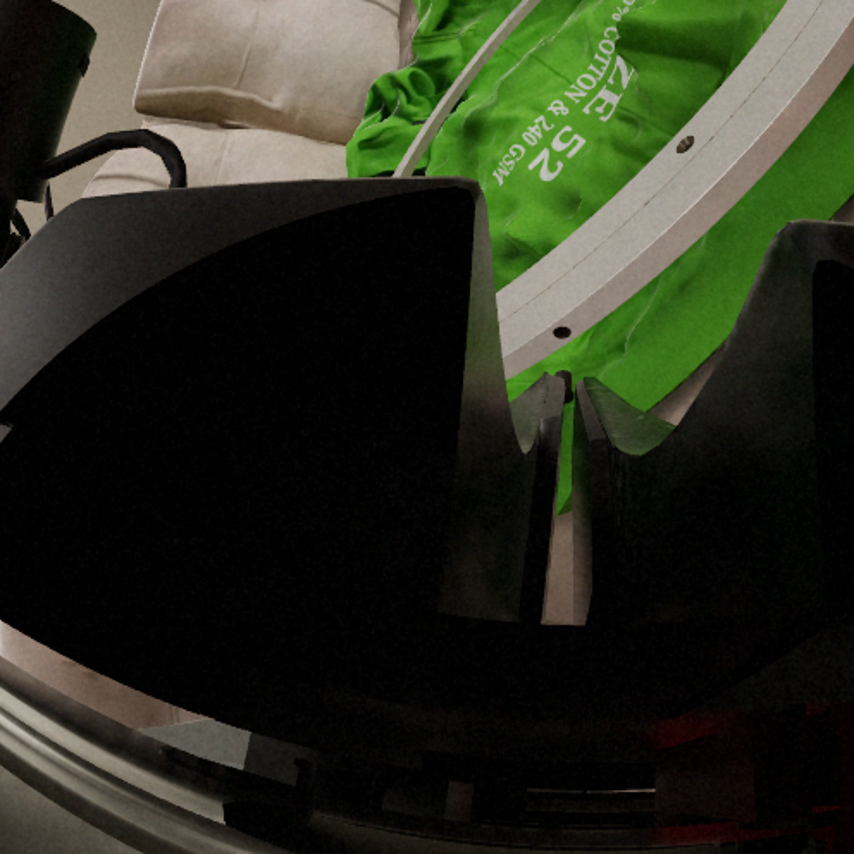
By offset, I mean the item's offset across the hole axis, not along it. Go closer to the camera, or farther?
Closer.
